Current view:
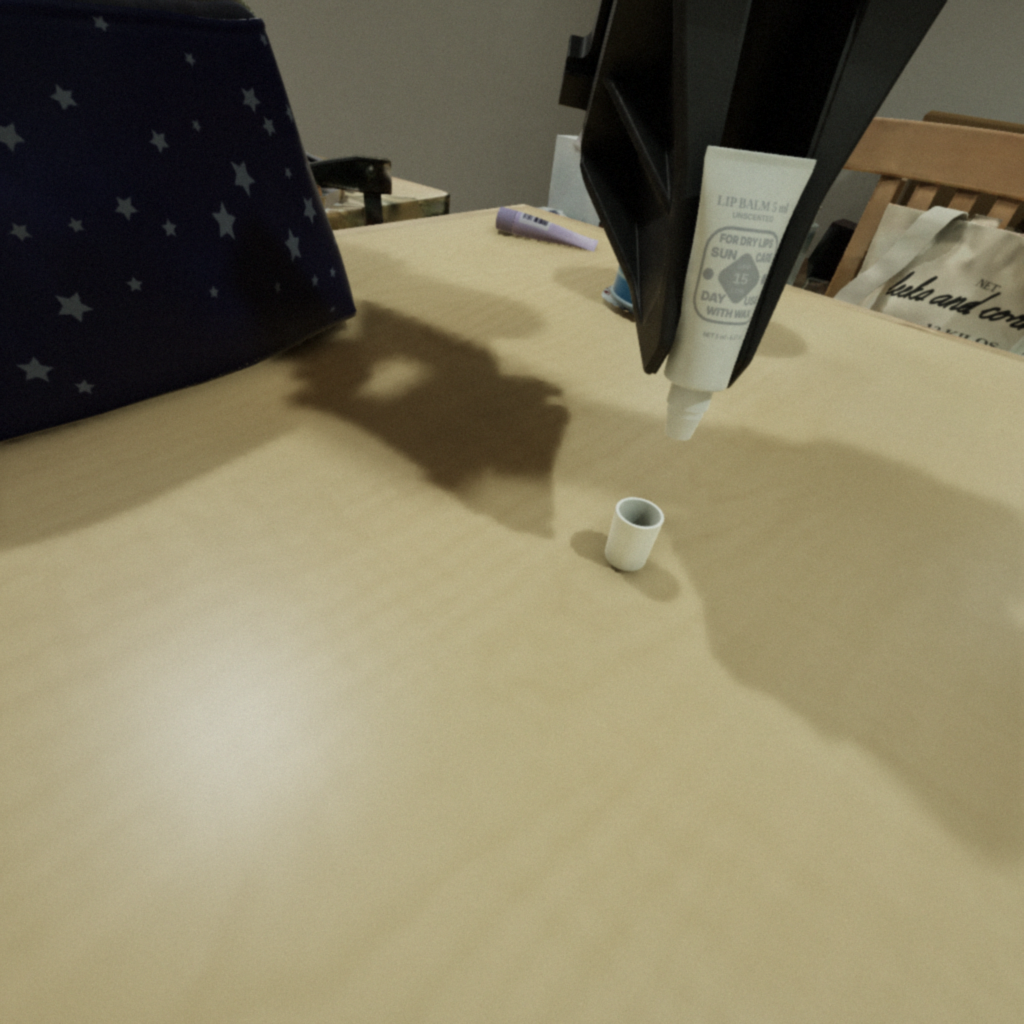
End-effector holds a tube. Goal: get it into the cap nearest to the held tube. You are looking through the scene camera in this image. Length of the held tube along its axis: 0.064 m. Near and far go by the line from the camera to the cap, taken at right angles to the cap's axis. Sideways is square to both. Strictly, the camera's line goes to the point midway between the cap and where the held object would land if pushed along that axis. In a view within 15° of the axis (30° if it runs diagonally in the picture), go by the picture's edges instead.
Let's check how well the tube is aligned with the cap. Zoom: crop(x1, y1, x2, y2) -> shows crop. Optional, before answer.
crop(460, 160, 830, 530)
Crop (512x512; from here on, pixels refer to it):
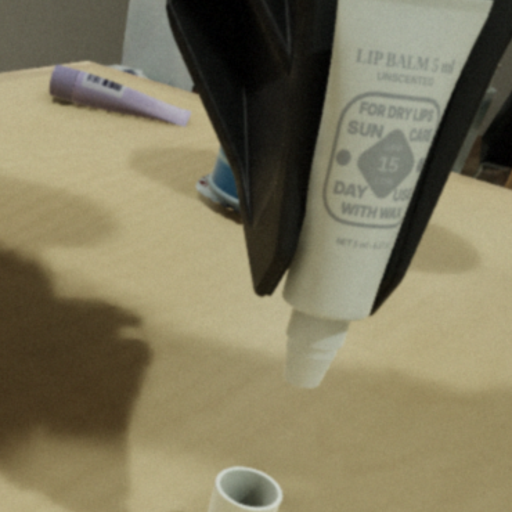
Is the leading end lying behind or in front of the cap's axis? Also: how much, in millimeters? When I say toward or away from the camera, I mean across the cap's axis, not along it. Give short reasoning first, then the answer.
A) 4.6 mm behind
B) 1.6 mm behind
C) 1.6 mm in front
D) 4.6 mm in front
Leading end at (300, 382), cap at (248, 487)
Gap along the axis ≈ 31.0 mm
Pushed straight in, it lands at (258, 504)
Its miss has a component of 12.6 px toward the viewer
Scale that way ≈ 2.75 px/mm
Offset = 12.6 / 2.75 = 4.6 mm
Answer: D
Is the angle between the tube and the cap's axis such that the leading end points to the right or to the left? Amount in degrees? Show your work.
Leading end at (300, 382)
50 mm back along its center line: (389, 94)
If it were straight, that would be at (397, 101)
The difference has a component of 9.8 px to the left
At about 6.73 px/mm, that's 9.8 / 6.73 = 1.5 mm
Its top leans asin(1.5 / 50) = 2° that way, so its leading end points to the right
Answer: 2 degrees right
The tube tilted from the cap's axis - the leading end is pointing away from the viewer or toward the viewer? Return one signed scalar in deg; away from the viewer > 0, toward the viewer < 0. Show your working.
If it were straight, the tube would be seen about 62° from end-on
It's seen about 67° from end-on
Its top leans 67 - 62 = 5° away from the viewer, so its leading end points toward the viewer
Answer: -5
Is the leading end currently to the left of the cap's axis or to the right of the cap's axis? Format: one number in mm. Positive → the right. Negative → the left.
3.0
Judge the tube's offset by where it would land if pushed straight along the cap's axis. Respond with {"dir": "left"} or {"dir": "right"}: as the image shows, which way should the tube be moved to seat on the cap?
{"dir": "left"}
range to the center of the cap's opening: 17.8 cm
